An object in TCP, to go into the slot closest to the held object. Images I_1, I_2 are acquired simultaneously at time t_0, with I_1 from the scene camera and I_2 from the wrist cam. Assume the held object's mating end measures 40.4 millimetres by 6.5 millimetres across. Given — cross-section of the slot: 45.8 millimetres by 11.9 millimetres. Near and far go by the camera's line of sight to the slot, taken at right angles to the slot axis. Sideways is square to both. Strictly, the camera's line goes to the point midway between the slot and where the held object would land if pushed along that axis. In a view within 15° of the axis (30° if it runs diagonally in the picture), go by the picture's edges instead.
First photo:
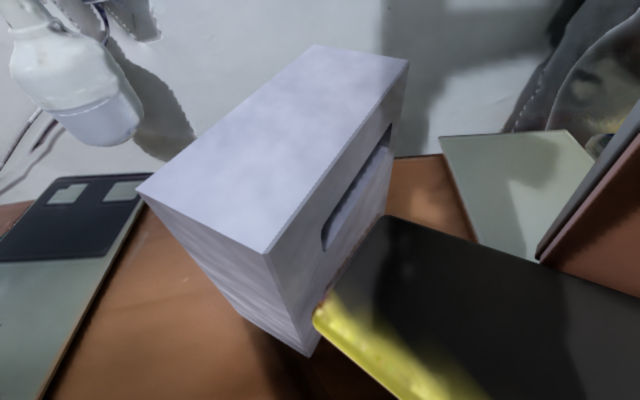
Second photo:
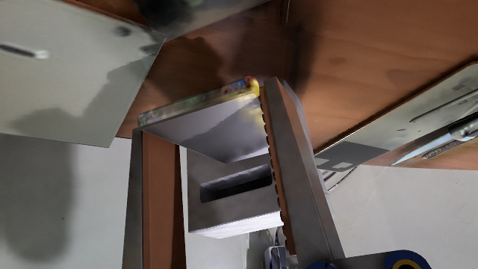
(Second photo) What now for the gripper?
Swing the object's rear end 9 degrees away from the camera, pivoting on its leading end. Shift the object 22 mm down in the image and 6 mm away from the camera. Then guide it straight in.

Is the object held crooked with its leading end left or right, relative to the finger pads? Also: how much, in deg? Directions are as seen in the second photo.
left, 2 degrees
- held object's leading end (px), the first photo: (348,263)
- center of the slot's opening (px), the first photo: (361,181)
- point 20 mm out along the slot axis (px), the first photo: (432,206)
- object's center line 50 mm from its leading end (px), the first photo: (573,382)
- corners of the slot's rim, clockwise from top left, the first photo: (393,119), (388,149), (323,256), (320,230)
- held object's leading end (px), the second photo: (256,151)
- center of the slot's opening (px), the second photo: (233,184)
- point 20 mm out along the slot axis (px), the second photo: (213,174)
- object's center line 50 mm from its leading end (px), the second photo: (212,118)
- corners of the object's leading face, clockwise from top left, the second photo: (225,153), (289,135), (291,147), (226,165)
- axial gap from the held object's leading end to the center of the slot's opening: 5 mm
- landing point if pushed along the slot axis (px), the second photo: (261,154)
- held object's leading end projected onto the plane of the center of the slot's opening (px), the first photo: (331,255)
